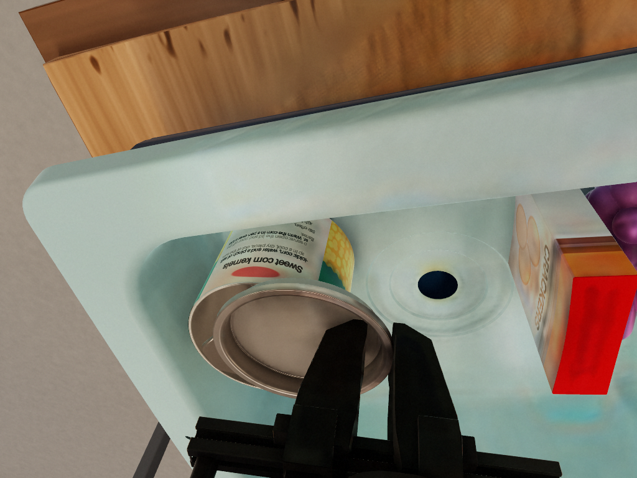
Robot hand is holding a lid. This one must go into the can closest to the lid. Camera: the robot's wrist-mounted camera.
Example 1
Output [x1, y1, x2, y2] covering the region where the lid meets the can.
[120, 90, 500, 470]
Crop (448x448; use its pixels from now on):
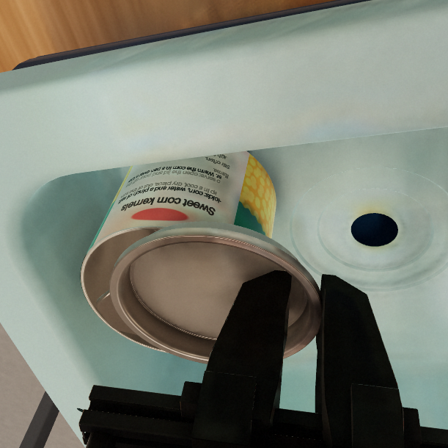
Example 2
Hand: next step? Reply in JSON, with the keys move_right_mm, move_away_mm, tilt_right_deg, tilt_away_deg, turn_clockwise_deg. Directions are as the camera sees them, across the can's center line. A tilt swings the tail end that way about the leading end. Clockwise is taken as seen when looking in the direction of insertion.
{"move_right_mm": -13.7, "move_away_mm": 17.1, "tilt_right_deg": -2, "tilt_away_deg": -5, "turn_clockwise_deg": 0}
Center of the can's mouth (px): [169, 297]
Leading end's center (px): [218, 284]
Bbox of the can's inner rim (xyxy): [84, 230, 257, 353]
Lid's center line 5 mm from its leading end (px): [216, 297]
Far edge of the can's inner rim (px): [157, 349]
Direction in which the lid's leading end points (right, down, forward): [0.13, -0.65, 0.75]
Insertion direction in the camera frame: [0.15, -0.58, 0.80]
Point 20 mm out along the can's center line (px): [153, 348]
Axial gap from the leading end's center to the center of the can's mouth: 4.8 mm
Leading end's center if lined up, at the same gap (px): [166, 308]
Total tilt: 5°
